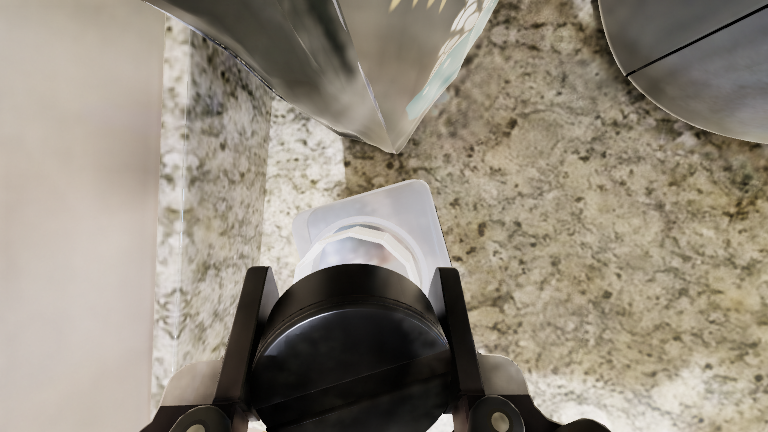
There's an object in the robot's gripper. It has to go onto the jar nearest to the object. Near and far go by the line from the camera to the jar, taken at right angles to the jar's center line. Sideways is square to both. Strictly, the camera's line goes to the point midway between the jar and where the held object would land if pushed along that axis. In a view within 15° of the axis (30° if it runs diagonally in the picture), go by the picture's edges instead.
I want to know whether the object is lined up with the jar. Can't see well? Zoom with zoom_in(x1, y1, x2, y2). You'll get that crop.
zoom_in(200, 62, 570, 432)
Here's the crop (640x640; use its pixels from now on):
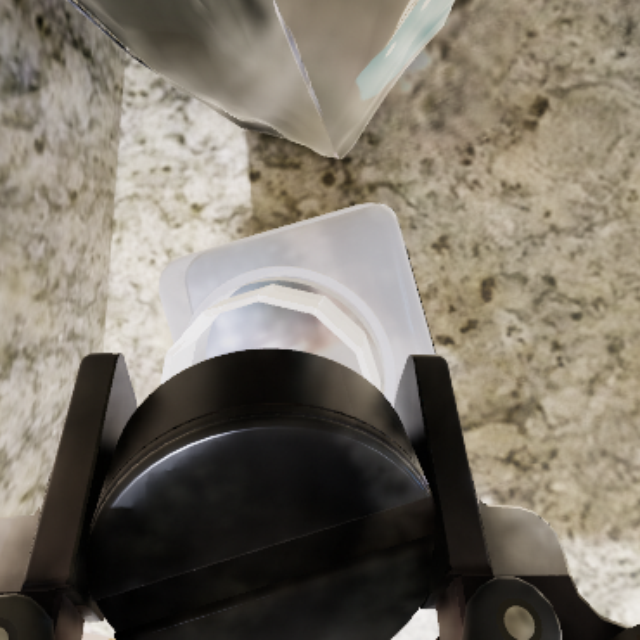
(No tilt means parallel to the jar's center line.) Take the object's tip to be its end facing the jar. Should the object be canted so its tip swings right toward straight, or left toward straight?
Right
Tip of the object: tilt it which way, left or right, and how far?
19° to the right
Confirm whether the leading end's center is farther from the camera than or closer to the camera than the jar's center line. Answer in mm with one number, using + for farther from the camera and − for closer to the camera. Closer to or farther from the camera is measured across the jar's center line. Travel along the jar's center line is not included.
4.6
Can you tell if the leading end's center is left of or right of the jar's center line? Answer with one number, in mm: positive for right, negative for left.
6.4
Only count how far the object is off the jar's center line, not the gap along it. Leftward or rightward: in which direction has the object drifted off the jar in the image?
Rightward
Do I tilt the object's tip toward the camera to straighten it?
No.
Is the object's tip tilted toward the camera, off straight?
Yes.
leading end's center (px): x=265, y=477
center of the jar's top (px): x=264, y=407
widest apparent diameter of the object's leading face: 298 px
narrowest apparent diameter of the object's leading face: 239 px
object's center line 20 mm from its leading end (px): x=269, y=569
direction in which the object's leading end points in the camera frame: [-0.11, -0.35, 0.93]
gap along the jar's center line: 16.4 mm
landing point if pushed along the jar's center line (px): x=282, y=441
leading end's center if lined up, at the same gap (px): x=245, y=438
